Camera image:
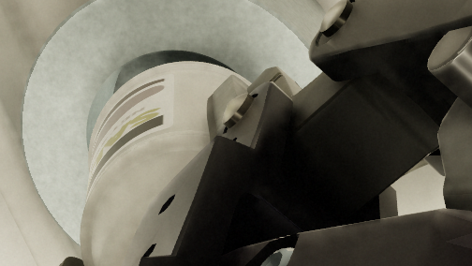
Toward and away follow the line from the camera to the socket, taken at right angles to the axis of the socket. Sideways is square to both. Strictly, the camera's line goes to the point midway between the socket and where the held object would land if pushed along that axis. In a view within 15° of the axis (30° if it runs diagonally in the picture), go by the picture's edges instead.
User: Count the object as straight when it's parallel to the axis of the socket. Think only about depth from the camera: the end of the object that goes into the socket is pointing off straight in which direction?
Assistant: Away from the camera
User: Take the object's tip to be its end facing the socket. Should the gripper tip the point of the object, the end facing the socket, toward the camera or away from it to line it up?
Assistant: Toward the camera
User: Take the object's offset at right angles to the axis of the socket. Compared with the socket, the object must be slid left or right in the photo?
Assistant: Left
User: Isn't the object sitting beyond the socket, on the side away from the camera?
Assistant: No
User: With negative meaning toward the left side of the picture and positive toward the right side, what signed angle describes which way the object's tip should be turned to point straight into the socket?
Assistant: +7.5°
